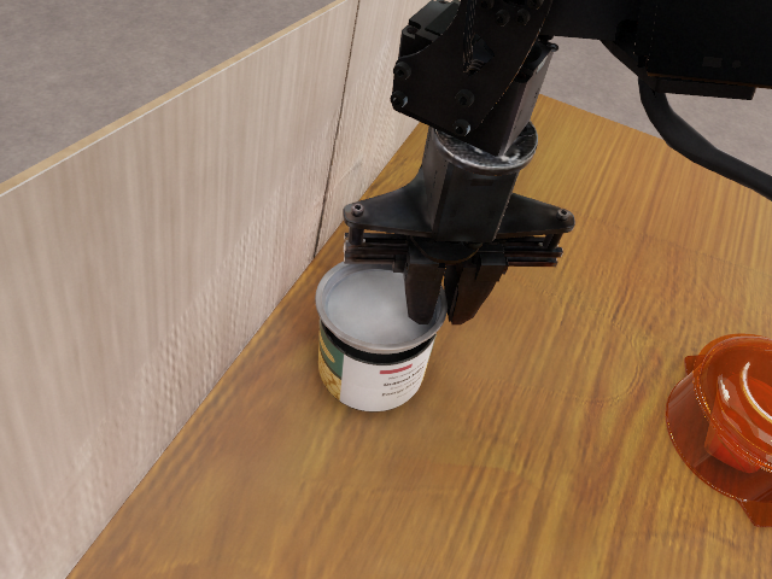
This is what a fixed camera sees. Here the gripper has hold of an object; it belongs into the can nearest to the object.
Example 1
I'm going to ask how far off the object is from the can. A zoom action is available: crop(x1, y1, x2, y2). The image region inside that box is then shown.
crop(230, 200, 460, 430)
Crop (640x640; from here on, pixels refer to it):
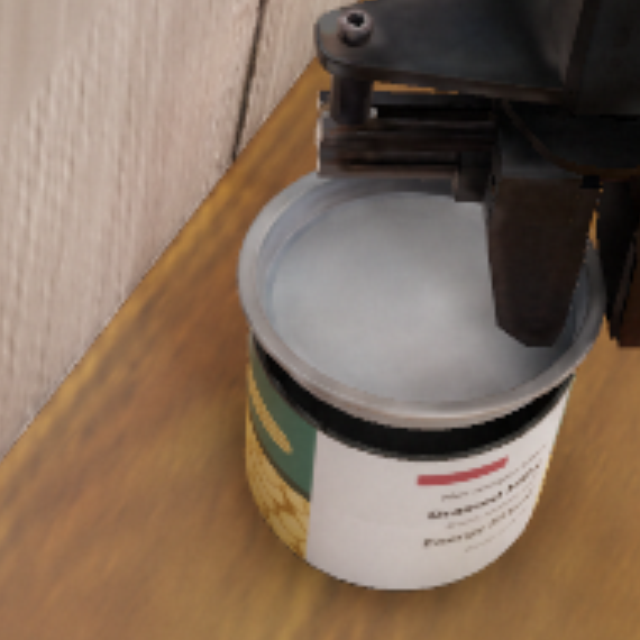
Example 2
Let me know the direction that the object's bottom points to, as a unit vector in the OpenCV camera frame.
[-0.08, 0.71, 0.70]
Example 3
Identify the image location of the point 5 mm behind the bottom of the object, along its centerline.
[421, 286]
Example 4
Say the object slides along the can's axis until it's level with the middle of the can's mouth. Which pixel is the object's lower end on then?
[413, 346]
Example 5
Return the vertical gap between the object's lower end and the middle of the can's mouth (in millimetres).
14
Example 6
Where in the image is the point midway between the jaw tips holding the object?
[574, 289]
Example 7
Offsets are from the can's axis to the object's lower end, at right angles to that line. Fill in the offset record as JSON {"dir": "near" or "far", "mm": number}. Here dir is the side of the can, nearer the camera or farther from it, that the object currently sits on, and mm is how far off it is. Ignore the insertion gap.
{"dir": "near", "mm": 7}
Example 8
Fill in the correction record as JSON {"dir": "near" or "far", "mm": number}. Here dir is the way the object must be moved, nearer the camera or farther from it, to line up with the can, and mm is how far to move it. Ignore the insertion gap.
{"dir": "far", "mm": 7}
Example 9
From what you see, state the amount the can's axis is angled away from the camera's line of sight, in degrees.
35.1
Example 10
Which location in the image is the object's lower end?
[419, 305]
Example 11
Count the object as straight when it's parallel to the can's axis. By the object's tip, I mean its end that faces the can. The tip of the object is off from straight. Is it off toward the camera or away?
toward
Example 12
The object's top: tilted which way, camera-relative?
Away from the camera.
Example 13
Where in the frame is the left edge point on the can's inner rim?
[258, 289]
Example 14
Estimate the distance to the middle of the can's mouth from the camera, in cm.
33.5 cm
